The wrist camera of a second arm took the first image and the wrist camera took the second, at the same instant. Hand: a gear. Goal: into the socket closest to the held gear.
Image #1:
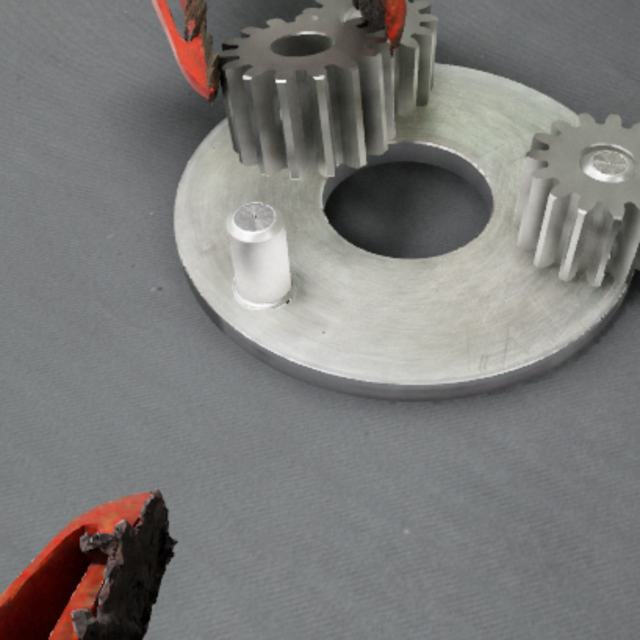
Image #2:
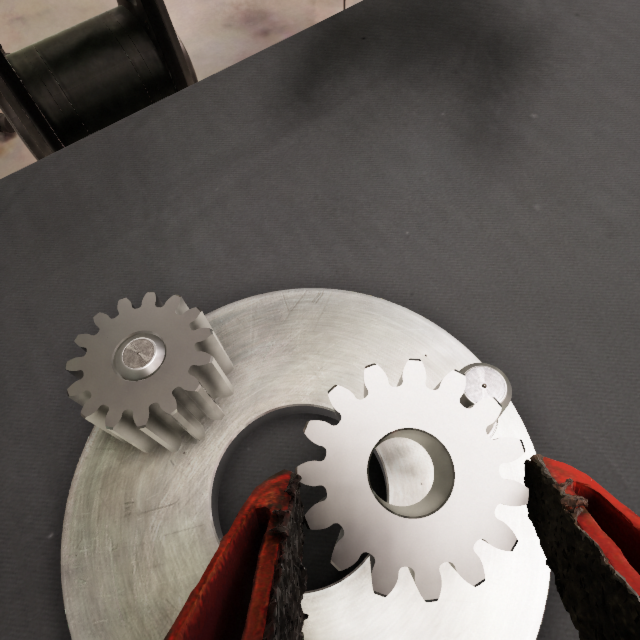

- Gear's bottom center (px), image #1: (314, 139)
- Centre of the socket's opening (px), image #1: (407, 196)
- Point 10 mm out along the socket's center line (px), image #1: (408, 169)
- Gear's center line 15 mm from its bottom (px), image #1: (307, 84)
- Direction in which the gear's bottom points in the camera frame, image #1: [0.07, 0.74, 0.67]
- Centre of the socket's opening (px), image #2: (298, 490)
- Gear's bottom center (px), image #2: (400, 471)
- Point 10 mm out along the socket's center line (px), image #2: (293, 483)
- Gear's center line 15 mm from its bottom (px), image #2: (405, 471)
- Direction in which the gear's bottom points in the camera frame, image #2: [0.08, 0.29, 0.95]
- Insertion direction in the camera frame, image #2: [0.09, 0.48, 0.87]
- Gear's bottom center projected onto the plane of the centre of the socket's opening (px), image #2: (395, 492)
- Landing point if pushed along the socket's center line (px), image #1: (319, 216)
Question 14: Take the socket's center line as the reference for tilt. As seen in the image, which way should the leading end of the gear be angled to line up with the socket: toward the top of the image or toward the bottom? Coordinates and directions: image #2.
bottom
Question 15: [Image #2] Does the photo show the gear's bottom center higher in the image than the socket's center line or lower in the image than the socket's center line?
Lower
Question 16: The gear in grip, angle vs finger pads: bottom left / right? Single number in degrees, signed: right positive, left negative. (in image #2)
0
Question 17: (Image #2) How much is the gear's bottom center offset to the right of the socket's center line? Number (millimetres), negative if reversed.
27.3
